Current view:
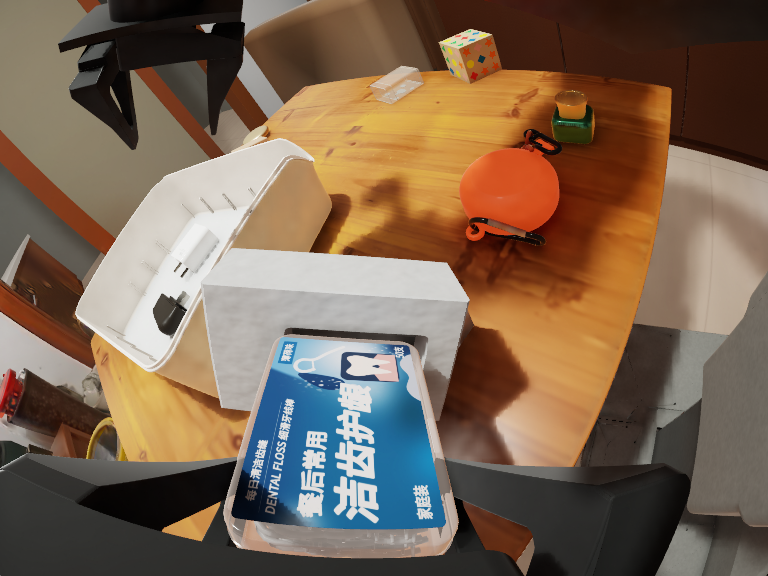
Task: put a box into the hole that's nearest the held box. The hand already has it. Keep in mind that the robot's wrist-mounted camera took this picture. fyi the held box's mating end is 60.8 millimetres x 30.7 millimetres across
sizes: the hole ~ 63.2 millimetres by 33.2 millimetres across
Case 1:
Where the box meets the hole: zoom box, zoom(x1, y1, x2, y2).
zoom(150, 216, 510, 576)
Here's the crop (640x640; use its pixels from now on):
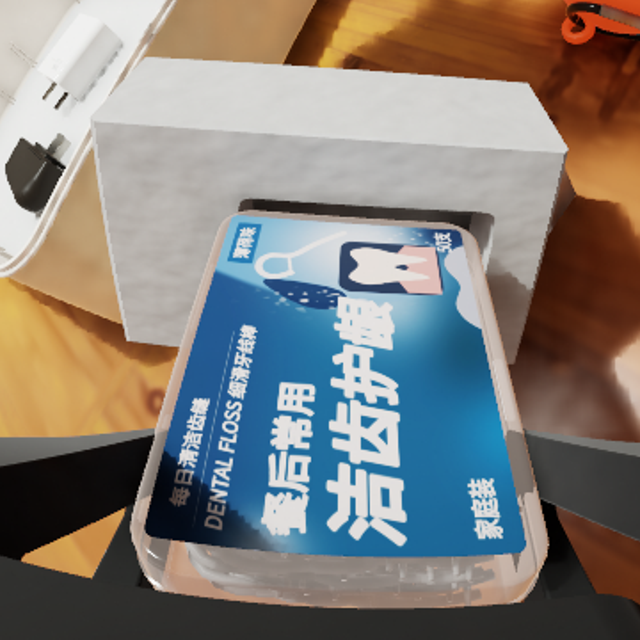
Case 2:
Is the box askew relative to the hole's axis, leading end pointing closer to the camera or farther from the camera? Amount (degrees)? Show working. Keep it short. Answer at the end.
Leading end at (344, 264)
50 mm back along its center line: (341, 424)
If it were straight, that would be at (339, 423)
The difference has a component of 1.0 px farther from the camera
At about 3.3 px/mm, that's 1.0 / 3.3 = 0.3 mm
Its rear end leans asin(0.3 / 50) = 0° that way
Final answer: 0°
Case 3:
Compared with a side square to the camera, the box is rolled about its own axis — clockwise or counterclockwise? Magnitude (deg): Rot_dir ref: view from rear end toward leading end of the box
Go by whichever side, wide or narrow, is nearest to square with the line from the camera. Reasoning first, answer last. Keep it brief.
Across its leading end, its midline runs from (240, 256) to (448, 268)
Square to the camera, that would run from (241, 258) to (448, 266)
So it's rolled about 1° clockwise
Final answer: clockwise, 1°
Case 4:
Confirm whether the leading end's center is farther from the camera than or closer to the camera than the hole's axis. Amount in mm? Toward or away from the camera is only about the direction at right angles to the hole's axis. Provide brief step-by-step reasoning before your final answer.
Leading end at (344, 264), hole at (362, 262)
Gap along the axis ≈ 1.6 mm
Pushed straight in, it lands at (344, 260)
Its miss has a component of 1.9 px closer to the camera
Scale that way ≈ 3.23 px/mm
Offset = 1.9 / 3.23 = 0.6 mm
Final answer: closer, 0.6 mm
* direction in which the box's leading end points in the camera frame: [-0.07, -0.43, 0.90]
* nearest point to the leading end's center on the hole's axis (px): (362, 266)
